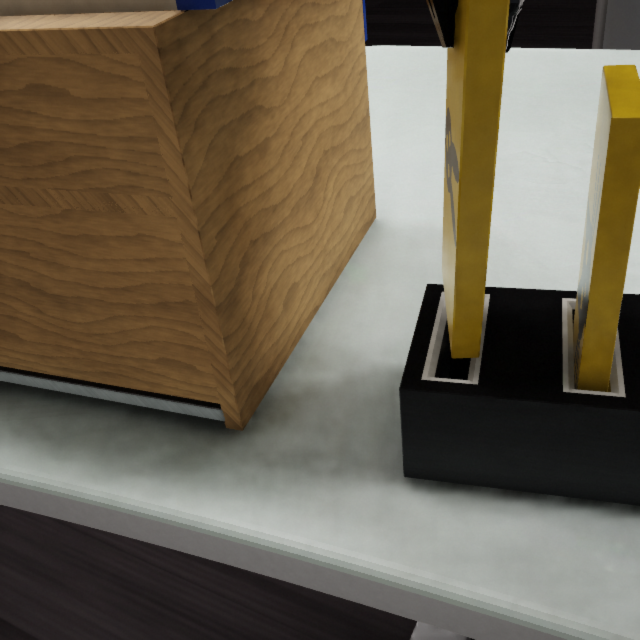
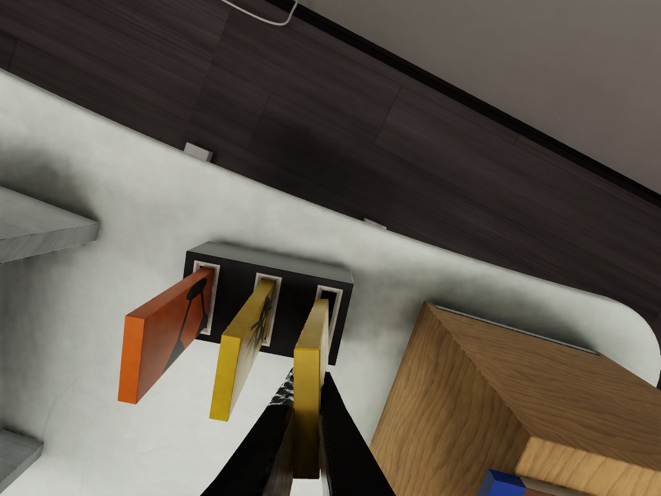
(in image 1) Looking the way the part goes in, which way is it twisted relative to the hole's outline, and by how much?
Counterclockwise, 11°

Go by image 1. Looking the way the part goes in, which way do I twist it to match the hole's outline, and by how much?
Clockwise, 11°

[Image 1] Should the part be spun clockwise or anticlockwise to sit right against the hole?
clockwise

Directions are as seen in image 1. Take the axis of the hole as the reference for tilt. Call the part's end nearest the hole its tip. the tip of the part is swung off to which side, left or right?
left

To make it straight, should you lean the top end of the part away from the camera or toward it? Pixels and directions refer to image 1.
away

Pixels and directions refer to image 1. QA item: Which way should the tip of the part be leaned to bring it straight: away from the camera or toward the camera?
The tip should be leaned 11° toward the camera.

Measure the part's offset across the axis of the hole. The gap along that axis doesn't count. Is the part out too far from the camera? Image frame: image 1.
Yes

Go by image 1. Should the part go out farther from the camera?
No

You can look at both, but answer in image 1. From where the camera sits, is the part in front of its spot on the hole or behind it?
behind
